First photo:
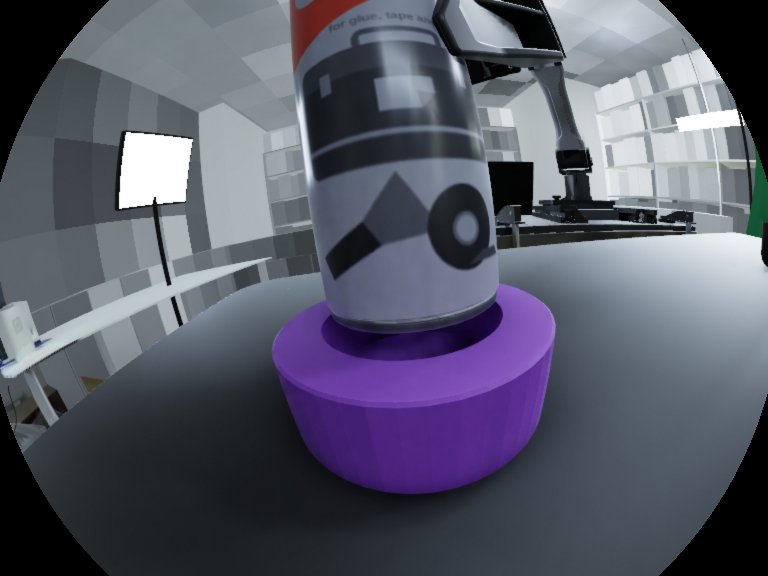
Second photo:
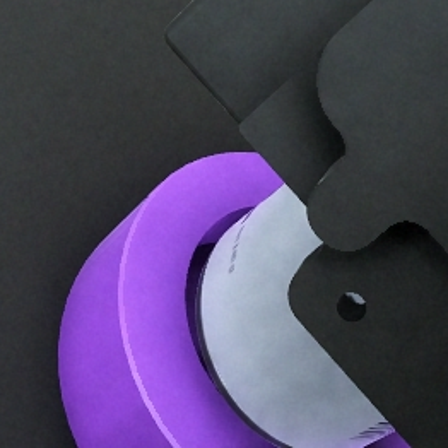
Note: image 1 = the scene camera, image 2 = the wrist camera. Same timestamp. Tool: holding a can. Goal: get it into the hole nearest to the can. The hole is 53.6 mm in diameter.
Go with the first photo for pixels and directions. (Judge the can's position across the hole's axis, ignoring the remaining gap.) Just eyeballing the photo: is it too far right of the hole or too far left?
It's too far right.

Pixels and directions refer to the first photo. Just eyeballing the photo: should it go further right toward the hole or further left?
It should go further left.

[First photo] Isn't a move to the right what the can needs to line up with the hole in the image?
No

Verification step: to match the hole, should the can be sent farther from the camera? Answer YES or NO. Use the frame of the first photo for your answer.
NO

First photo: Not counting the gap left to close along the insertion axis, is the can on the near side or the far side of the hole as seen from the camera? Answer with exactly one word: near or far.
far

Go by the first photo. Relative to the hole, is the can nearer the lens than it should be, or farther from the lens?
Farther
